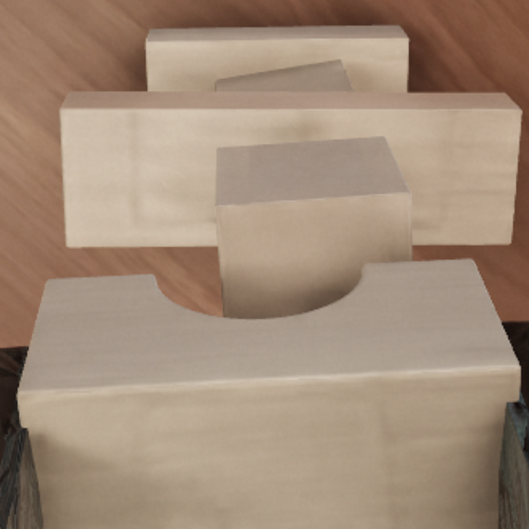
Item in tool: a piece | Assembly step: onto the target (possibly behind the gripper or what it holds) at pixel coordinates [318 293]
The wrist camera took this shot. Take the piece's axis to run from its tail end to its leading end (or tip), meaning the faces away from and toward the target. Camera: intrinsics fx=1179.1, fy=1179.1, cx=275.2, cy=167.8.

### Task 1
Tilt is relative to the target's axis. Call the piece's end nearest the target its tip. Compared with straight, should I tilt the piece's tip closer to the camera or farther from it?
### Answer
Farther from the camera.

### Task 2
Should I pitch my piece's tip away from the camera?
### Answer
Yes.

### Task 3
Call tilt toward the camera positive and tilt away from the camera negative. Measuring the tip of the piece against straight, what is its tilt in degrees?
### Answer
+6°

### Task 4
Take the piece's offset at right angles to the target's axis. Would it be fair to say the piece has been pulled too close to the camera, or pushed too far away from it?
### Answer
pushed

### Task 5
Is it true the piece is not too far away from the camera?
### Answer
No

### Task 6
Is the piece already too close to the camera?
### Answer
No

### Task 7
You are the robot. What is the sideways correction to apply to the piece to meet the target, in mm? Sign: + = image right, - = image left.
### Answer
+9.1 mm

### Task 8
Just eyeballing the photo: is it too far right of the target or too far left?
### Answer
It's too far left.

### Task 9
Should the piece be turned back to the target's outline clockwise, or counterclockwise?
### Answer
counterclockwise
